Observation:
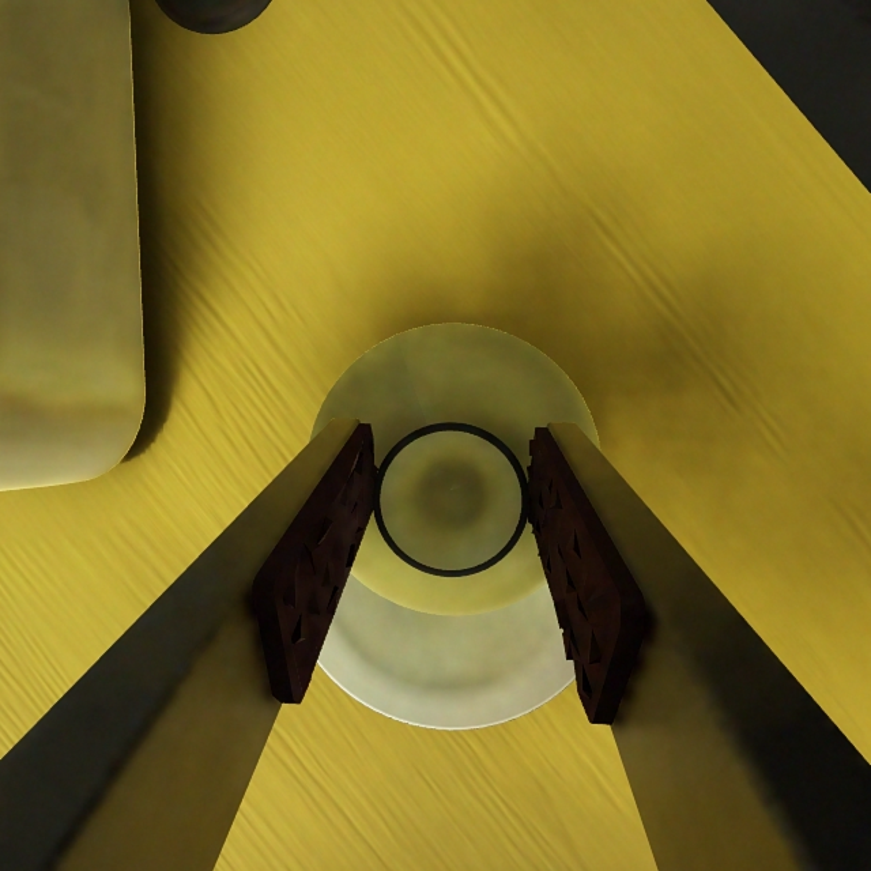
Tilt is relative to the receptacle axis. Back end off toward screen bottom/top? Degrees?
Toward screen bottom, 4°
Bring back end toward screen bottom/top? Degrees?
Toward screen top, 4°
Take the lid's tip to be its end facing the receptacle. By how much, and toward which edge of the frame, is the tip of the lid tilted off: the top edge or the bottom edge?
4° toward the top edge
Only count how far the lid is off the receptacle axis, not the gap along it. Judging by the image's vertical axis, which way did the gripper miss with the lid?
Up
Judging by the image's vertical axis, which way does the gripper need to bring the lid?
Down
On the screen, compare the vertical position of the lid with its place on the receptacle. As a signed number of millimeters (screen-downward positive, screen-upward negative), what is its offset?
-23 mm
